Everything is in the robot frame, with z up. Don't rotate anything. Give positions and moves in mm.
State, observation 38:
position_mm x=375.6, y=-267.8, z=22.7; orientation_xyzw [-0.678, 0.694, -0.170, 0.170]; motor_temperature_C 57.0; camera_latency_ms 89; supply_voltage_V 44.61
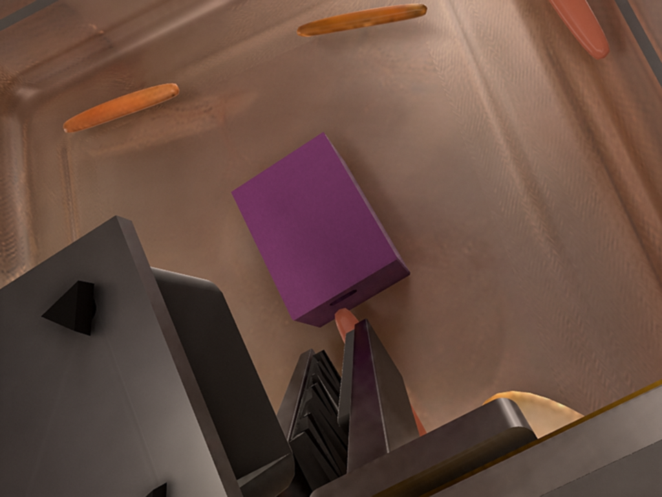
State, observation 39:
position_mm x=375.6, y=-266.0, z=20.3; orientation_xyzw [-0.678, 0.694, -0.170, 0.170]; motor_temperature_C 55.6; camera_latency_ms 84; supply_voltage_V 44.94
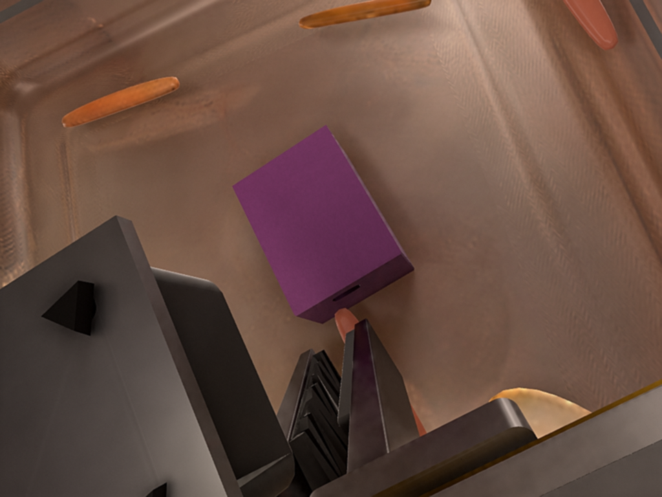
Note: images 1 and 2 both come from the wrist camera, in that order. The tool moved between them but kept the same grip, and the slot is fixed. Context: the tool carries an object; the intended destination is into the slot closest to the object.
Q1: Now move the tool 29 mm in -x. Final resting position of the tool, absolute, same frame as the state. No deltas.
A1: x=346.6, y=-266.0, z=20.3

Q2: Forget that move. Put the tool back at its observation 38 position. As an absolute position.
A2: x=375.6, y=-267.8, z=22.7

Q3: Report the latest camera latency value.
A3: 84 ms
